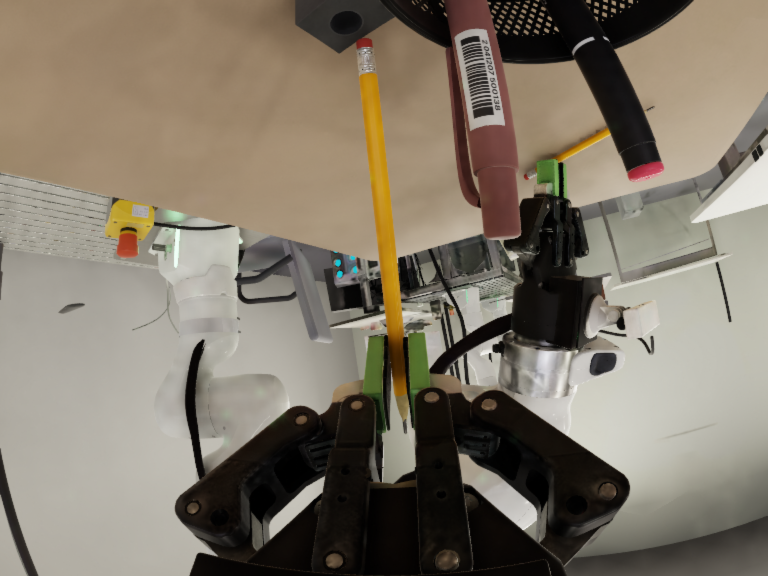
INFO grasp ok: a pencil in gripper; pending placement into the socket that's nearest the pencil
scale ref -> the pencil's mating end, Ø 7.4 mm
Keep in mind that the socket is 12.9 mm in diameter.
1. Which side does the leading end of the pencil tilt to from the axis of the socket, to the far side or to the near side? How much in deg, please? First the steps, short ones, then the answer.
If it were straight, the pencil would be seen about 40° from end-on
It's seen about 66° from end-on
Its rear end leans 66 - 40 = 26° to the far side, so its leading end points to the near side
Answer: Near side, 26°
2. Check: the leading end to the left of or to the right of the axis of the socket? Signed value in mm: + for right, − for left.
5.8
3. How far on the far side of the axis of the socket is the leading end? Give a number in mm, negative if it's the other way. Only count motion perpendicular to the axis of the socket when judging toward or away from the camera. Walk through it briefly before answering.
Leading end at (363, 40), socket at (346, 23)
Gap along the axis ≈ 3.1 mm
Pushed straight in, it lands at (363, 36)
Its miss has a component of 16.0 px to the far side
Scale that way ≈ 1.76 px/mm
Offset = 16.0 / 1.76 = 9.1 mm
Answer: 9.1
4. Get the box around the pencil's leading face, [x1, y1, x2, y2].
[356, 37, 371, 43]
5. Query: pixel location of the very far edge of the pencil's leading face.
(364, 43)
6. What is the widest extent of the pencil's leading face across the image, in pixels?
16 px
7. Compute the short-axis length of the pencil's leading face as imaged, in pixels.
6 px
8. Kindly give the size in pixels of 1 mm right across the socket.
2.5
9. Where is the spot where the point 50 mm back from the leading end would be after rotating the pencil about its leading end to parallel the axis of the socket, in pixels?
(381, 131)
